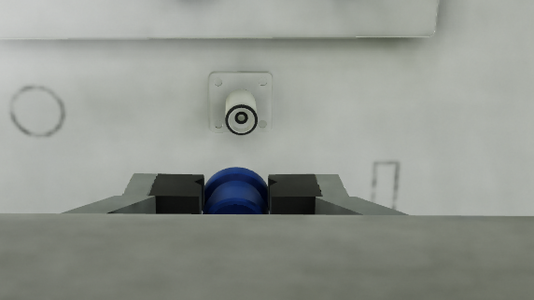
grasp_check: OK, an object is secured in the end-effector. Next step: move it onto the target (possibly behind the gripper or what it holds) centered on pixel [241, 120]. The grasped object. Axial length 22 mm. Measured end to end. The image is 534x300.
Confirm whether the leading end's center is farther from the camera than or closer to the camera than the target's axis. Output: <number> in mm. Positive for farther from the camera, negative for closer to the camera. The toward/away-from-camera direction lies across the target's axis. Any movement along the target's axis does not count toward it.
+6.4
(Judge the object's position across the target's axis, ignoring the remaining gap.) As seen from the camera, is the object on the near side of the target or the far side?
far
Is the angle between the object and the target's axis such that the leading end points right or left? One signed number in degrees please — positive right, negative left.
+1.1
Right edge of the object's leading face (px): (270, 196)
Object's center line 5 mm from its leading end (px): (235, 207)
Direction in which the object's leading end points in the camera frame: [0.01, -0.33, 0.94]
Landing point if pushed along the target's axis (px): (234, 144)
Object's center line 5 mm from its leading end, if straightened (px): (236, 207)
